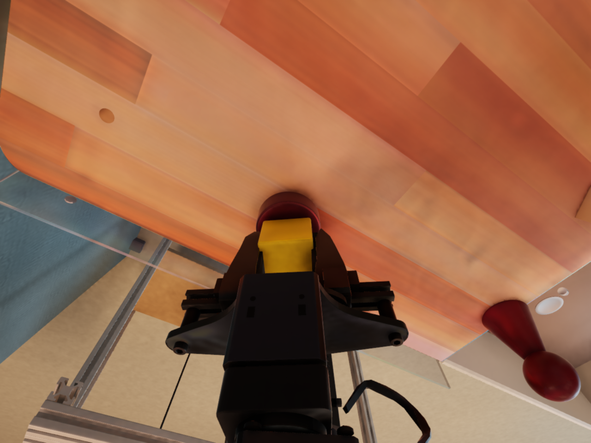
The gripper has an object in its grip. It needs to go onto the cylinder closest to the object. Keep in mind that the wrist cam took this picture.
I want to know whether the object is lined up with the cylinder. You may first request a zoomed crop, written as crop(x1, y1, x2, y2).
crop(240, 160, 360, 280)
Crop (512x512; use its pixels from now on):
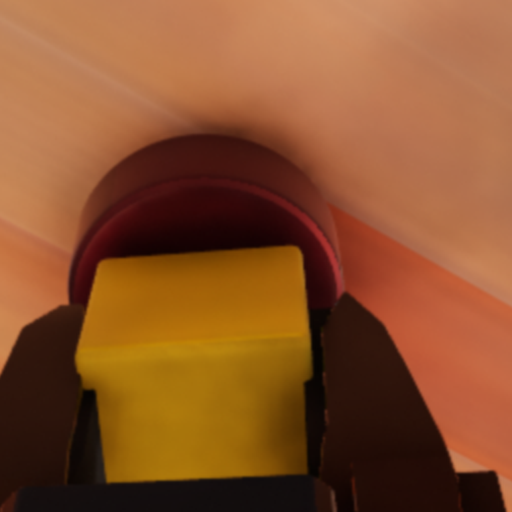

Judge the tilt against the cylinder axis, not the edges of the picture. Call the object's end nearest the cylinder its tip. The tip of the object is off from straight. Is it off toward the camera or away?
away

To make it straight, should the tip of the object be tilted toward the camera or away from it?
The tip should be tilted 8° toward the camera.

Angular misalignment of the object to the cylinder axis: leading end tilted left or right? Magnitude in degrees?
Right, 1°

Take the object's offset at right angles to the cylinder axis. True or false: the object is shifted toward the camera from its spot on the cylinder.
False

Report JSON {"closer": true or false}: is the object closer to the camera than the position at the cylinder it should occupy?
{"closer": false}

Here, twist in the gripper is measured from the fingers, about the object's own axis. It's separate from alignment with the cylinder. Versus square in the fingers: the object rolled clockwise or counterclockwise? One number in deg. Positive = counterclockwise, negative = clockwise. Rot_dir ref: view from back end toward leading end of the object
2

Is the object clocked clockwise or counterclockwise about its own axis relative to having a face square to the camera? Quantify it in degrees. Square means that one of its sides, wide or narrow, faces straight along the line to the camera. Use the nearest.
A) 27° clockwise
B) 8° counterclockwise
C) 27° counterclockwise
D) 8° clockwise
B

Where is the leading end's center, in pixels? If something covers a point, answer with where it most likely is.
(207, 337)

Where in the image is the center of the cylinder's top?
(205, 303)

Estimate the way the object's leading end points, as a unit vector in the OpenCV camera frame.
[0.01, -0.41, 0.91]

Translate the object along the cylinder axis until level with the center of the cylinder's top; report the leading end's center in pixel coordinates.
(208, 319)
